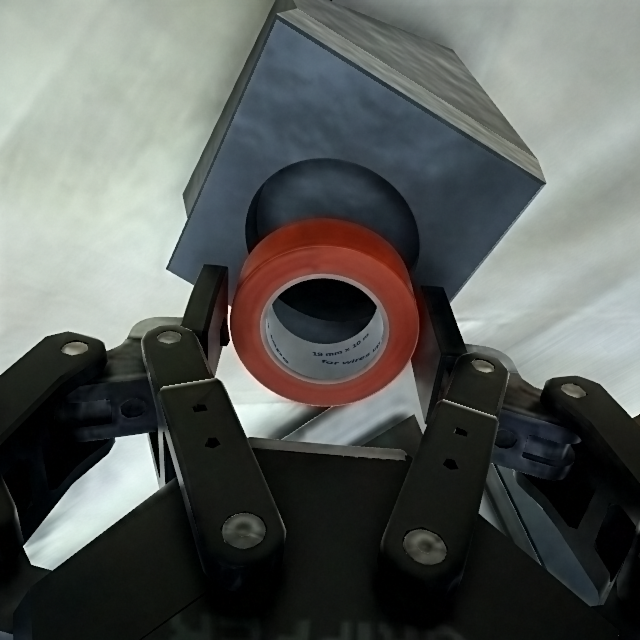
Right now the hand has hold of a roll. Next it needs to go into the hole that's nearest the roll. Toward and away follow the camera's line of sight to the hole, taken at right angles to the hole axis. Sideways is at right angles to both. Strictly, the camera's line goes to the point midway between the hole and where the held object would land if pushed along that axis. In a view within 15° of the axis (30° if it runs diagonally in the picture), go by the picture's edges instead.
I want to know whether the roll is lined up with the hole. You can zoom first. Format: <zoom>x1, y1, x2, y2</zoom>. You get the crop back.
<zoom>170, 70, 540, 440</zoom>
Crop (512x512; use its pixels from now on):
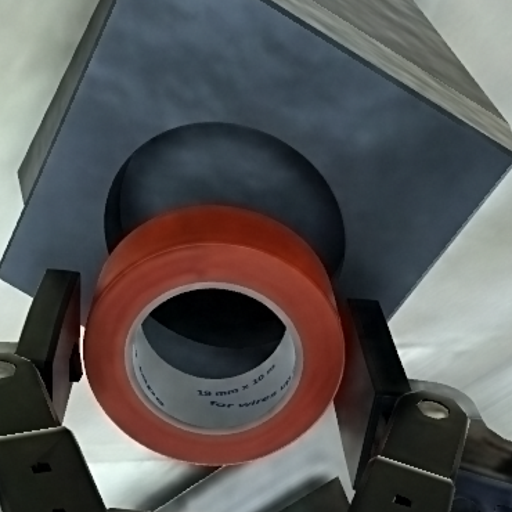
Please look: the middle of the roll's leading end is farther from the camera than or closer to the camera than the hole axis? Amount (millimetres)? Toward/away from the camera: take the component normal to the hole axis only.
farther, 13 mm
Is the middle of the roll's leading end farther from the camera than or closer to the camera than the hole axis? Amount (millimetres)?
farther, 13 mm
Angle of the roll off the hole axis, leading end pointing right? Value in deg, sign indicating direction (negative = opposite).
-10
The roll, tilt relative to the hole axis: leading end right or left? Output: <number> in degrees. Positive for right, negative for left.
-10
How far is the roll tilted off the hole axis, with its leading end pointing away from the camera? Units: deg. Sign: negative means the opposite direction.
+5
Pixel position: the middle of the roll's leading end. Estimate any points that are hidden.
[213, 315]
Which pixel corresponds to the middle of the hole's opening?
[221, 242]
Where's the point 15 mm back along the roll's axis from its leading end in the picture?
[213, 349]
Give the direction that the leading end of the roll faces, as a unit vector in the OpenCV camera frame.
[0.01, -0.50, 0.87]
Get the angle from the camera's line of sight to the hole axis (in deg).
26°
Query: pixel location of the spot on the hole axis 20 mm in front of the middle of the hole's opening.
[201, 281]
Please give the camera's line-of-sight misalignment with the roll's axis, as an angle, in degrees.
28°
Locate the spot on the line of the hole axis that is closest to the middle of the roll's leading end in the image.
[213, 258]
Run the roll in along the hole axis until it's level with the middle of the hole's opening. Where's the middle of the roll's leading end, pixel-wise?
[221, 297]
